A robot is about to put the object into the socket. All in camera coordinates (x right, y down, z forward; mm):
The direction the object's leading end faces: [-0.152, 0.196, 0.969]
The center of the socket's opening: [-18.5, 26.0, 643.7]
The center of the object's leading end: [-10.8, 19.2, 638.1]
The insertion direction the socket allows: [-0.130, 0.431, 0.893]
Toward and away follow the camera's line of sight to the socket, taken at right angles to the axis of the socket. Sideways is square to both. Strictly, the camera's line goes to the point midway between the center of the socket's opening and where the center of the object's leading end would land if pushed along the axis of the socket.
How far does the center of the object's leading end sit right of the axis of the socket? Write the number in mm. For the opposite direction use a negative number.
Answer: 5
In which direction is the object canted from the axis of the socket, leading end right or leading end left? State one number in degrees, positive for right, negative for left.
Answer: -5
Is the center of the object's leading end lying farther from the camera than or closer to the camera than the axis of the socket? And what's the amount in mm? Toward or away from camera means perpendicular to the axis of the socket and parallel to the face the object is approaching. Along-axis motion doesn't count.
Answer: 5 mm farther
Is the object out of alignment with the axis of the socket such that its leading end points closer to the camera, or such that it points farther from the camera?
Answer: Farther
